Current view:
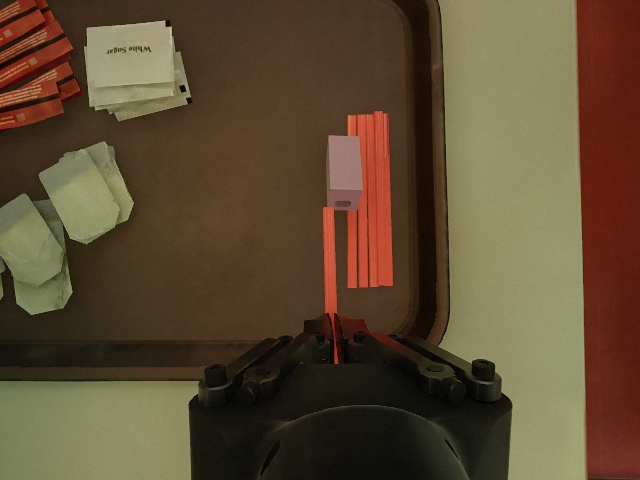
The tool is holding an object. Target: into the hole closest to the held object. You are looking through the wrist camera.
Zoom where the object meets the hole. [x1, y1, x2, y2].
[270, 170, 370, 270]
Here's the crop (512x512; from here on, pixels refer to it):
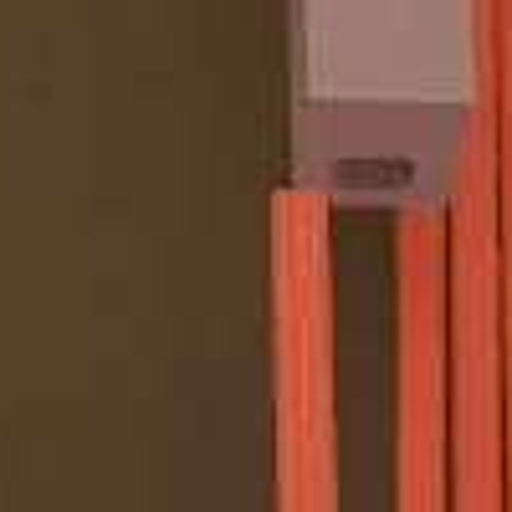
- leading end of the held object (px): (298,194)
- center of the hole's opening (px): (372,173)
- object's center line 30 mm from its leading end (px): (305,442)
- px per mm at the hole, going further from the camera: 4.5
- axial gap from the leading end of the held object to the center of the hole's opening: 9.8 mm
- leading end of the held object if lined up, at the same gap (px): (375,239)
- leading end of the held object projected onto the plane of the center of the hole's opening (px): (297,126)
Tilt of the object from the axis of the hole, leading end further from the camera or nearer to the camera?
nearer
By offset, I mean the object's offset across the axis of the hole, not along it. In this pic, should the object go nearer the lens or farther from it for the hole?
Farther
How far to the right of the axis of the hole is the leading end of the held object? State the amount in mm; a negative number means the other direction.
-9.1
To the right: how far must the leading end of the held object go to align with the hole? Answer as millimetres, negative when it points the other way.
9.1
